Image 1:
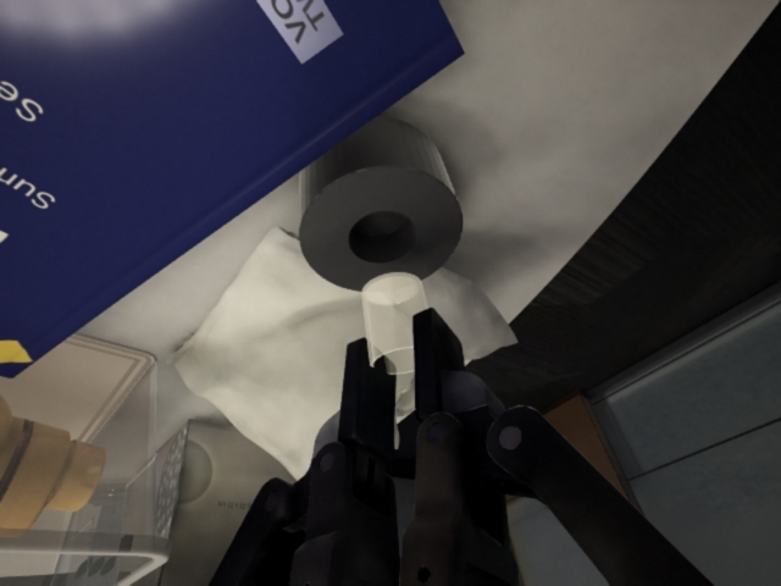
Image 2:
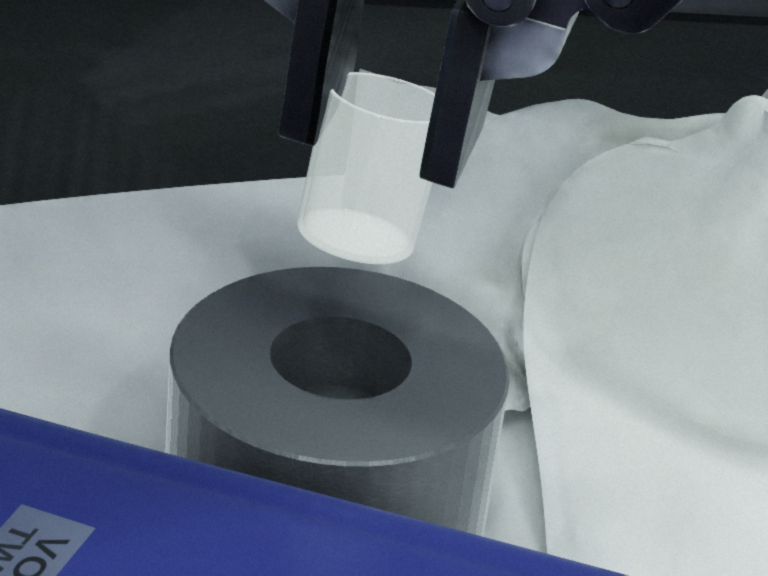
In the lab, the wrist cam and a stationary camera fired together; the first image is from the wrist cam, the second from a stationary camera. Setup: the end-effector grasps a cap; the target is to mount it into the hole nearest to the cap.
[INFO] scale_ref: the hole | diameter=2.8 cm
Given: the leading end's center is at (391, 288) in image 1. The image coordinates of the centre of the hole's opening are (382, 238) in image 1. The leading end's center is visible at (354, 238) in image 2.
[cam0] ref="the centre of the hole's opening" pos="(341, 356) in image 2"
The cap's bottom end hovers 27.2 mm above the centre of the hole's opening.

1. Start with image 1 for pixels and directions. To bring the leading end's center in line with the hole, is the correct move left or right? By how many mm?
Right, 0.1 mm
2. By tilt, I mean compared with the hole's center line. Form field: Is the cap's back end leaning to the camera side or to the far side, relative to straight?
The back end leans 10.8° to the far side.
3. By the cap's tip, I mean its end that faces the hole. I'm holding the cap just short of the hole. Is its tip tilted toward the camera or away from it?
Toward the camera.
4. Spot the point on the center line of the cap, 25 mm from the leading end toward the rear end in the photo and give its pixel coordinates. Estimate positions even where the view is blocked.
(402, 350)
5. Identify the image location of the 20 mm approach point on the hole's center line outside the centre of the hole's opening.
(389, 273)
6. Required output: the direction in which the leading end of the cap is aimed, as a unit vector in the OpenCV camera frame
[-0.15, -0.85, 0.50]
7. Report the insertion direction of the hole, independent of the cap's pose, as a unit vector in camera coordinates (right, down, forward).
[-0.14, -0.74, 0.65]
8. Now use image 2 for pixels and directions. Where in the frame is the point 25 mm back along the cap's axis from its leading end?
(385, 116)
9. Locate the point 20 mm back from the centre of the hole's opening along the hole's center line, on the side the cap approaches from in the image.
(350, 271)
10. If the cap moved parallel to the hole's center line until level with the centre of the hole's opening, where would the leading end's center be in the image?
(342, 356)
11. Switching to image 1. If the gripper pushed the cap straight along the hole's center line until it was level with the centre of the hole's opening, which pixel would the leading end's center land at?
(382, 239)
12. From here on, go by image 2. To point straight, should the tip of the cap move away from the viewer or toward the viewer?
away
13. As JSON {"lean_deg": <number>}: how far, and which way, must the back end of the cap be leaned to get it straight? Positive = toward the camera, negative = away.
{"lean_deg": 8.0}
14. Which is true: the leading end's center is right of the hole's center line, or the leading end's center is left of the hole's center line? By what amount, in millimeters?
Right, 0.2 mm
